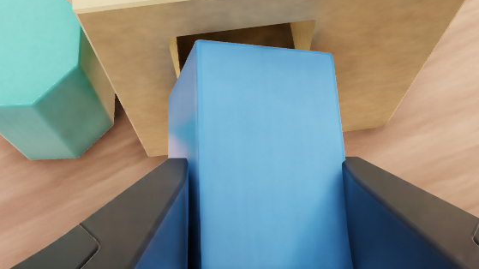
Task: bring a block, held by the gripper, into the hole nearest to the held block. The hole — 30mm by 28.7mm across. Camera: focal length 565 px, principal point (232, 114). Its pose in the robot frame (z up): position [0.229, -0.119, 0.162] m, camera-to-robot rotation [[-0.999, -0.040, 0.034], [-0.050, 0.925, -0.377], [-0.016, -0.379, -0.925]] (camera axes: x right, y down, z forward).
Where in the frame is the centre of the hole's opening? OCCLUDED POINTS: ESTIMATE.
(242, 64)
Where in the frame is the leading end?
(244, 76)
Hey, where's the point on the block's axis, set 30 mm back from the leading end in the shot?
(252, 215)
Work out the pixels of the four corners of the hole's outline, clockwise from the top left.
(166, 37), (316, 19), (301, 85), (183, 101)
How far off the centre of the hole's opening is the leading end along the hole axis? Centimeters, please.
0.25 cm
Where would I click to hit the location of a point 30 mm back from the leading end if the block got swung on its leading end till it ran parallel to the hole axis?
(265, 214)
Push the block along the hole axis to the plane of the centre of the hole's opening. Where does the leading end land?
(242, 65)
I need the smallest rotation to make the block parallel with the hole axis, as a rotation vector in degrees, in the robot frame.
[1, 0, 5]
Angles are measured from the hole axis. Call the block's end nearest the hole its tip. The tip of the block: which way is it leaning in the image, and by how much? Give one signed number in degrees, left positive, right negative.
-5°
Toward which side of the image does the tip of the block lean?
Right
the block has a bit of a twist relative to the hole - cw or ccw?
cw
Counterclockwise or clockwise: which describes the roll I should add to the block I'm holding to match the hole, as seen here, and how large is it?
Counterclockwise, 18°.
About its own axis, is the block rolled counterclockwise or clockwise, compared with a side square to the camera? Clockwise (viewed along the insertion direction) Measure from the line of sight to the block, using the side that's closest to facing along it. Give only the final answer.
clockwise
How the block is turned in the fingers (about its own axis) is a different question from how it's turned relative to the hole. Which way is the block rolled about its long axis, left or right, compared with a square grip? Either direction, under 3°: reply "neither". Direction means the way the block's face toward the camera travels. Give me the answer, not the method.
right
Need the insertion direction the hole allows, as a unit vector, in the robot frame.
[0.18, -0.98, 0.00]
